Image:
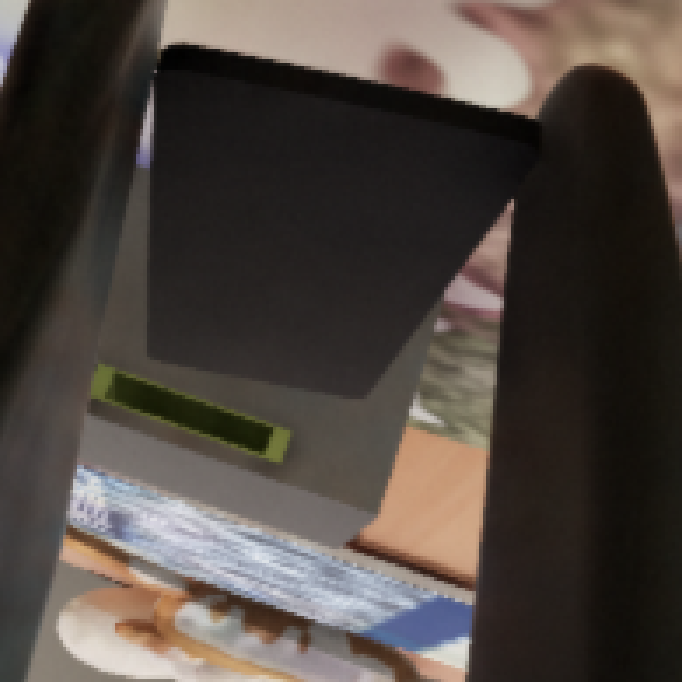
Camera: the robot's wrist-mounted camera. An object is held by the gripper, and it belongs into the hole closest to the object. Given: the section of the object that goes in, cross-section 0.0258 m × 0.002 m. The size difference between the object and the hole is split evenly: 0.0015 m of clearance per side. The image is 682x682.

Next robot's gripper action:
Roll the object 9 degrees clockwise, as seen from its rear end. Move the object 5.1 mm left and 11.2 mm up in the image. Then slide it straight in.
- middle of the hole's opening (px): x=189, y=413
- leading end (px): x=257, y=372
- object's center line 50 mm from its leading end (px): x=319, y=198
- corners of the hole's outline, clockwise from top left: x=114, y=371, x=274, y=428, x=264, y=455, x=104, y=398
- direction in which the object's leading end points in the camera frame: [-0.10, 0.28, 0.95]
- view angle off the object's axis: 16 degrees
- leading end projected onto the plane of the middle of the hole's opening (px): x=218, y=478
